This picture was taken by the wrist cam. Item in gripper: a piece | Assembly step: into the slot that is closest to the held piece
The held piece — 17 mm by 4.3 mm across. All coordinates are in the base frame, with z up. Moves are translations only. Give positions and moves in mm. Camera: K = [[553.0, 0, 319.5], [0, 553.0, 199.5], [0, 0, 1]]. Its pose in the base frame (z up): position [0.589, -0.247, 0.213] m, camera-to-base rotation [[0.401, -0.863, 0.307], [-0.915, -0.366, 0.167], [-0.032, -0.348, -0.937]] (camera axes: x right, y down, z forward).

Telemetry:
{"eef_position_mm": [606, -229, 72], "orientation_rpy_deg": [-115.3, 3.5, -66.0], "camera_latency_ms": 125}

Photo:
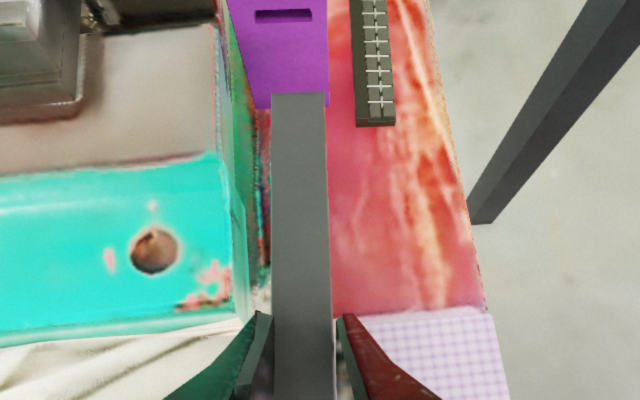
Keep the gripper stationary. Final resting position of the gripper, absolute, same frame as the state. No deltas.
[606, -229, 72]
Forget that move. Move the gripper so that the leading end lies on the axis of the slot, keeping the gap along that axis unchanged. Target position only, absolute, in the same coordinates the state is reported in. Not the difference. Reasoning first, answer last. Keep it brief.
Now at [606, -229, 72]
Move by [-2, 4, 2]
x: 606 - 2 = 604
y: -229 + 4 = -225
z: 72 + 2 = 74
Answer: [604, -225, 74]
